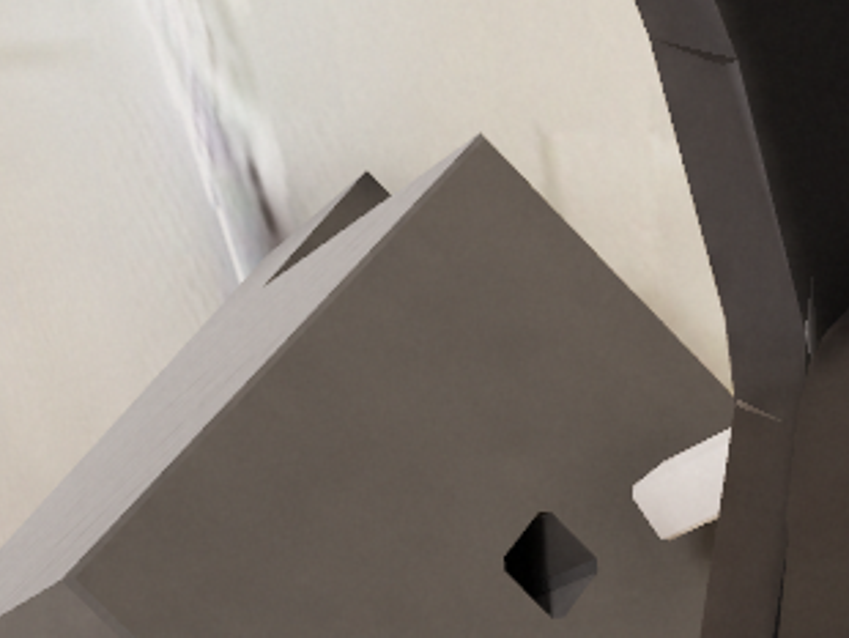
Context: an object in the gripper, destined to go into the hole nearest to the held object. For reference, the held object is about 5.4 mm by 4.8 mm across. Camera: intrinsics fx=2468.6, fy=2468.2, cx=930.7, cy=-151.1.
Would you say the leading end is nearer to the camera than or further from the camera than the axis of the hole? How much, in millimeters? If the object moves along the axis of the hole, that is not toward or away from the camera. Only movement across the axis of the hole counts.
1.8 mm further
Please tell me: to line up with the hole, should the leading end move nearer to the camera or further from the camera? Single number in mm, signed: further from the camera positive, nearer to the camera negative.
-1.8
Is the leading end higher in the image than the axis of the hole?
yes
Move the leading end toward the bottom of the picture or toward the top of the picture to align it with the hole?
down
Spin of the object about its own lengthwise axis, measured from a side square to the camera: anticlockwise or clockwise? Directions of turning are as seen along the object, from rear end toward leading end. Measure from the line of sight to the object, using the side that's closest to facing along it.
anticlockwise
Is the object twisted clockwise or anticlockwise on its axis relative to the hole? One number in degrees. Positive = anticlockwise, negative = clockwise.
-13
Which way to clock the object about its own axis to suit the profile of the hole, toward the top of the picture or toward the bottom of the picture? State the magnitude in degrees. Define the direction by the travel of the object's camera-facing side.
13° down
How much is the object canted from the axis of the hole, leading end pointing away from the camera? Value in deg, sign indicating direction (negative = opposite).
2
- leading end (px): [665, 501]
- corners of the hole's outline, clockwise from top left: [544, 504], [603, 564], [558, 625], [498, 564]
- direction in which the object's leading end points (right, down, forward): [-0.56, 0.43, 0.71]
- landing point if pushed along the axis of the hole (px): [564, 546]
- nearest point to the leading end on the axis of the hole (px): [653, 520]
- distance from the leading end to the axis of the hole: 2.1 mm
